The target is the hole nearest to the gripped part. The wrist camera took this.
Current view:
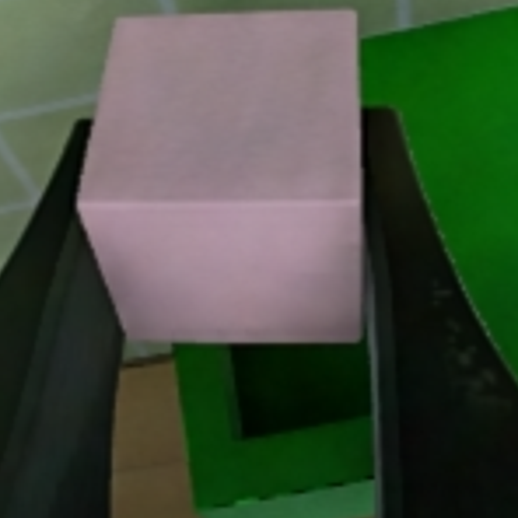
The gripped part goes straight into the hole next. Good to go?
No. Tilt the gripped part's tail end 5° left and 8° toward the camera, pivoting on its leading end. Turn it 11° counterclockwise, as seen from its tail end. Shift the gripped part 0.0066 m right and 0.0041 m toward the camera. Then guide it straight in.
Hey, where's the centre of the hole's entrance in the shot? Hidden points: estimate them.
[314, 332]
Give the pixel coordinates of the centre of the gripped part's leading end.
[249, 248]
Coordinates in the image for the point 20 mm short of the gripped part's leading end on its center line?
[236, 168]
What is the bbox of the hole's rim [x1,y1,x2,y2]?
[205, 227, 431, 442]
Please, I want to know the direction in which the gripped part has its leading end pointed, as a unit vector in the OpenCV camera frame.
[0.11, 0.70, 0.71]
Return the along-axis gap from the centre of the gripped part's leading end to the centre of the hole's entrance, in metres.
0.0328 m
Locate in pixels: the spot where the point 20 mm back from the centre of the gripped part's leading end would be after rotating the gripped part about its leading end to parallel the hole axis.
[229, 187]
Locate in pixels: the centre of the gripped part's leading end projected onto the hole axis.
[296, 259]
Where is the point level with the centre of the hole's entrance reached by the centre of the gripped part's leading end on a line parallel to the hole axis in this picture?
[274, 322]
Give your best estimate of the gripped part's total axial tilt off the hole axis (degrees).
9°
